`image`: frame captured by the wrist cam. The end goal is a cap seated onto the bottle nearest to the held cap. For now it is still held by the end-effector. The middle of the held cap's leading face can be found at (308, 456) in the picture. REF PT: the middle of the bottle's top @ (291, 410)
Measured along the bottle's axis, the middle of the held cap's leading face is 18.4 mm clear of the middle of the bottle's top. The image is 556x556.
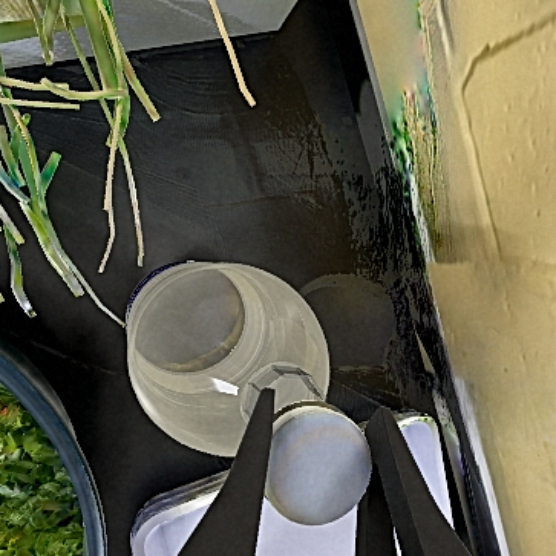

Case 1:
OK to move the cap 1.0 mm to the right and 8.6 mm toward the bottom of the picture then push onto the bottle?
Not yet. That move goes the wrong way. Swing the cap's tail end 10.2° to the right and 12.7° toward the bottom of the picture, pivoting on its leading end. Move the cap 1.0 mm to the right and 8.6 mm toward the top of the picture. Then push it straight on.

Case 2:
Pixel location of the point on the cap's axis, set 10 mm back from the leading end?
(313, 462)

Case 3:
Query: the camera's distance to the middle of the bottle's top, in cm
16.4 cm

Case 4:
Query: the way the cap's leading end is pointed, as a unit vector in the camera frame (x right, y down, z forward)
[-0.27, 0.14, 0.95]

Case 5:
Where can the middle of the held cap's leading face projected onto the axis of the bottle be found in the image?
(310, 427)

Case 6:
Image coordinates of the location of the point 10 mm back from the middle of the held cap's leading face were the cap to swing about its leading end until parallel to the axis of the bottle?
(320, 469)

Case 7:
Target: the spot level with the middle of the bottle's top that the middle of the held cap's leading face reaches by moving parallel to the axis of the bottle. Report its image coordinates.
(289, 435)

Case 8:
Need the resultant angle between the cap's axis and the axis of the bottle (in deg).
16.4
